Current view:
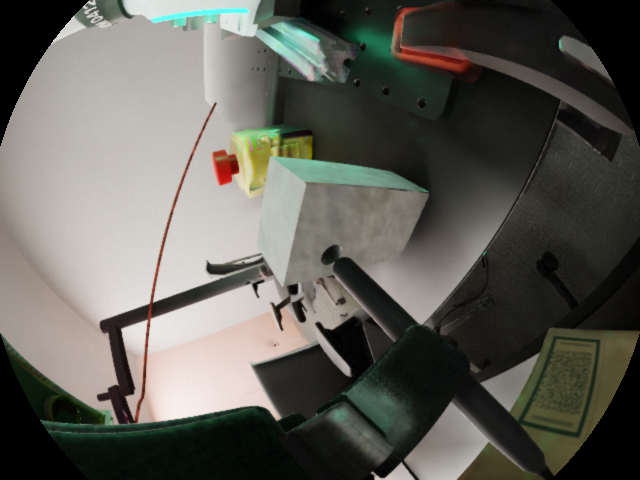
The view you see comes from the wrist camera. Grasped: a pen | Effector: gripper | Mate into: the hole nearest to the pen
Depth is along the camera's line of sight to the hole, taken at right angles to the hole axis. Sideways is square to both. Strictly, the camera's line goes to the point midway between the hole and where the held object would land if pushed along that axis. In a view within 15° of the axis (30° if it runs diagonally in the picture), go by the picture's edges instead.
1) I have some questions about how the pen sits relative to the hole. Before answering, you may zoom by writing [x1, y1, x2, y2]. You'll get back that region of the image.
[270, 200, 390, 320]
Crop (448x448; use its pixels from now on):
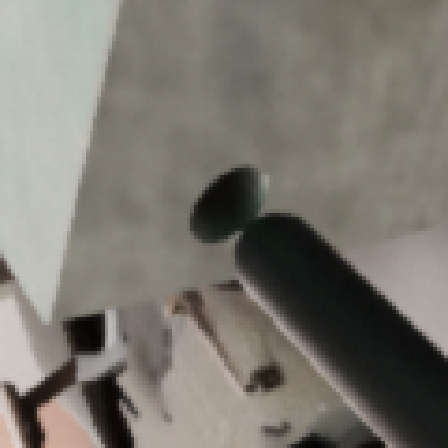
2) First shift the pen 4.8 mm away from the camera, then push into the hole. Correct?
No. Tilt the pen's back end 4° away from the camera, pivoting on its leading end. Then make that move, and slide it straight in.
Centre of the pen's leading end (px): [261, 240]
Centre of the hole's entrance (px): [230, 205]
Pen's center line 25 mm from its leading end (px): [418, 401]
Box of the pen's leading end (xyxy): [226, 206, 295, 273]
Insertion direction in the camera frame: [-0.53, -0.55, 0.65]
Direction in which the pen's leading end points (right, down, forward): [-0.50, -0.50, 0.71]
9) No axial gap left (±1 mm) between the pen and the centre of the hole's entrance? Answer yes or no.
No
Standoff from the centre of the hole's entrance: 9.5 mm
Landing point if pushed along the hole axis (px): [211, 187]
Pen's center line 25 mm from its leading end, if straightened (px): [421, 408]
